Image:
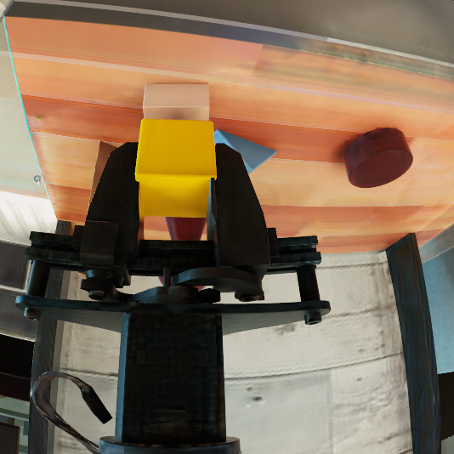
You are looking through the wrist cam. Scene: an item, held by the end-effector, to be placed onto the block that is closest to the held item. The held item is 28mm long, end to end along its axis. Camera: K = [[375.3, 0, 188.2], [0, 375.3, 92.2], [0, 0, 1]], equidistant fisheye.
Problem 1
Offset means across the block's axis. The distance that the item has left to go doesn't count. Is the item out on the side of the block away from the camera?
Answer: No
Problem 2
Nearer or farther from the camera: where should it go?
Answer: farther
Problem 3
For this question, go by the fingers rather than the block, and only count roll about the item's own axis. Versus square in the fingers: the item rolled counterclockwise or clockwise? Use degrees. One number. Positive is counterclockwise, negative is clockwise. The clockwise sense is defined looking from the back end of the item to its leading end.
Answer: -1.5
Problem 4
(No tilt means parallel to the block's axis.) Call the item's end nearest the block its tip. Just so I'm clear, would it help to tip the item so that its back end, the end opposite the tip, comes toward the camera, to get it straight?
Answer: No
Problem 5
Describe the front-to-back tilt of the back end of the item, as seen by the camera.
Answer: Leaning toward the camera
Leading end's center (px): (176, 142)
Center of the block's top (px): (176, 128)
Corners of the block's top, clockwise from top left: (141, 106), (210, 107), (207, 146), (147, 146)
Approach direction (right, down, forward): [0.01, -0.73, 0.69]
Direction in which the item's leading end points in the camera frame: [0.00, -0.66, 0.75]
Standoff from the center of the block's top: 11.3 mm
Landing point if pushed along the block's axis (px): (177, 121)
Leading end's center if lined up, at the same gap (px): (175, 148)
